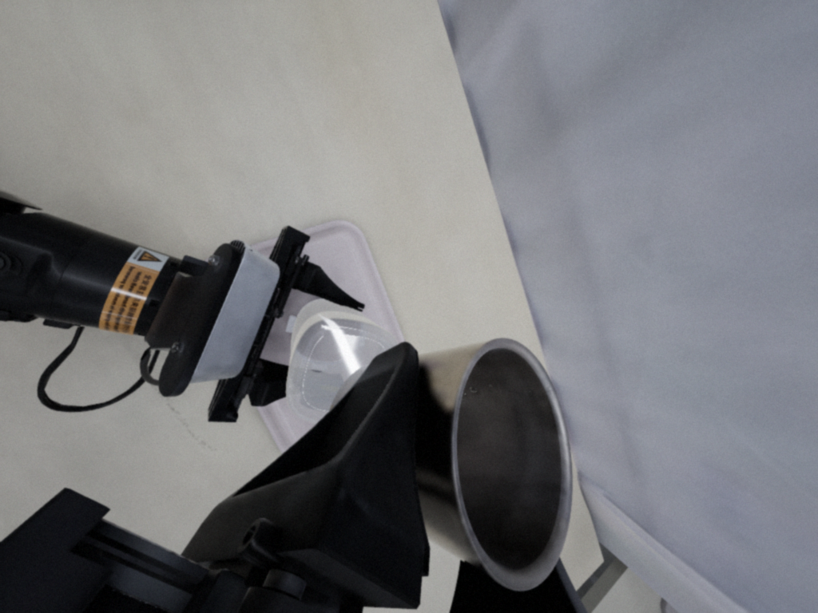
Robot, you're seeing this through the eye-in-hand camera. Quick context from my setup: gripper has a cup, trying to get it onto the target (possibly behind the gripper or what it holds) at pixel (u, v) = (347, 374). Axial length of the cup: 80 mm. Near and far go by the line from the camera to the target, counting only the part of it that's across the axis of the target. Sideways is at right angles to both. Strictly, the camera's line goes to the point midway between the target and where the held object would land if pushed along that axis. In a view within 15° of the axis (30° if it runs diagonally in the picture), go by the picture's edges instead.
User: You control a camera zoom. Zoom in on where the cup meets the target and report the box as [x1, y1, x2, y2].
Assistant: [200, 213, 600, 613]
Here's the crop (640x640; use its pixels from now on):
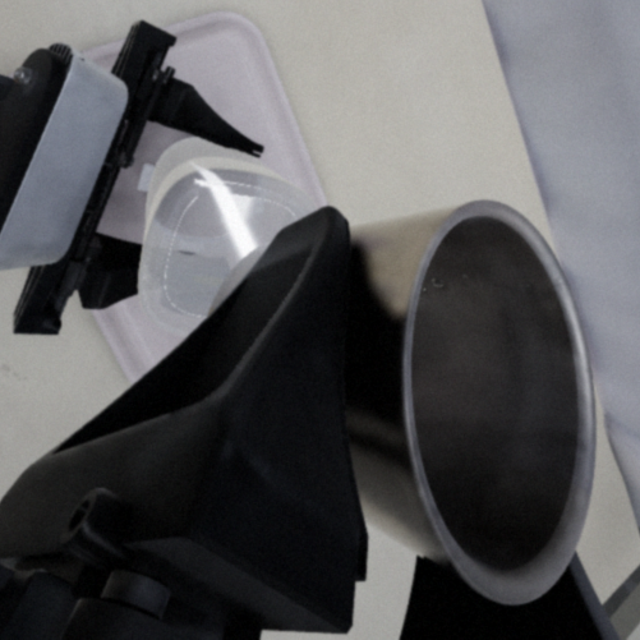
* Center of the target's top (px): (236, 259)
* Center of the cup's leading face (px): (298, 338)
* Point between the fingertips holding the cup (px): (401, 313)
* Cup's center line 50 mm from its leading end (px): (408, 353)
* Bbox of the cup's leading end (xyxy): [200, 236, 371, 459]
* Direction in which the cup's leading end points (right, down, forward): [-0.63, 0.26, 0.73]
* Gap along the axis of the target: 20.0 mm
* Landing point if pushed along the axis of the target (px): (284, 313)
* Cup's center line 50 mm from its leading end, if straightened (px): (357, 444)
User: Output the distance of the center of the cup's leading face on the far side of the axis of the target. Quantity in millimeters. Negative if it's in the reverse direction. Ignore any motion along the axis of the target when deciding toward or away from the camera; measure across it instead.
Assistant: +29.1
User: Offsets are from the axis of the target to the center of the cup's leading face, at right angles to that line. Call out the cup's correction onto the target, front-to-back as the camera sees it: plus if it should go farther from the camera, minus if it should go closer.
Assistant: -29.1 mm
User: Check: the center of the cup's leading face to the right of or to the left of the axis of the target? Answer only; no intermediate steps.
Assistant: Right
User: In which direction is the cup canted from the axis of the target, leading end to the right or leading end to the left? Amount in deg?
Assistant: Left, 26 deg
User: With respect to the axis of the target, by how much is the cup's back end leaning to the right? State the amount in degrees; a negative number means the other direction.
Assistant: +26
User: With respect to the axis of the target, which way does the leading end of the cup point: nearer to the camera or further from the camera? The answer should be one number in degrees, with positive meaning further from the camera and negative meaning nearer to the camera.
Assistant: +9
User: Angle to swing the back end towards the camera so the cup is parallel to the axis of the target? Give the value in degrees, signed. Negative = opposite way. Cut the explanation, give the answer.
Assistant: -9
